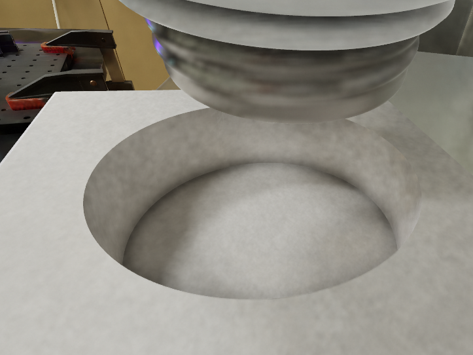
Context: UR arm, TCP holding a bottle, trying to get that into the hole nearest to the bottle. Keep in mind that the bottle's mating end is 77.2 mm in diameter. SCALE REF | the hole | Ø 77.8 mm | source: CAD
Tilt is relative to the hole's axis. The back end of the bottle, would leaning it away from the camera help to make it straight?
Yes
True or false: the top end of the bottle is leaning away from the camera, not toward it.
False
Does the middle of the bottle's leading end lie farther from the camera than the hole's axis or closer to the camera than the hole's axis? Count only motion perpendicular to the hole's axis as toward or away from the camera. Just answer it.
Farther
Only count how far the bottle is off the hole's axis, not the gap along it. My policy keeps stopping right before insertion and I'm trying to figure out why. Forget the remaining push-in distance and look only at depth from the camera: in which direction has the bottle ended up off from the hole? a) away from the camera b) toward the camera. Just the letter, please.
a
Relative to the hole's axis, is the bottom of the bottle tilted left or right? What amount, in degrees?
Right, 2°
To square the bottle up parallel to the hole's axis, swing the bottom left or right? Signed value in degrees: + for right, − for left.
-2
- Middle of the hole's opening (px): (268, 166)
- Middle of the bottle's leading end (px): (290, 55)
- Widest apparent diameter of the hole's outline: 339 px
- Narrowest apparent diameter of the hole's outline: 194 px
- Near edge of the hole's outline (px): (262, 299)
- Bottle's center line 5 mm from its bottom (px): (290, 33)
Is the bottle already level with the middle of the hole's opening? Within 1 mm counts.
No
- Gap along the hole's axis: 22 mm
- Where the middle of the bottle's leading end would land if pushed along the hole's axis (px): (289, 137)
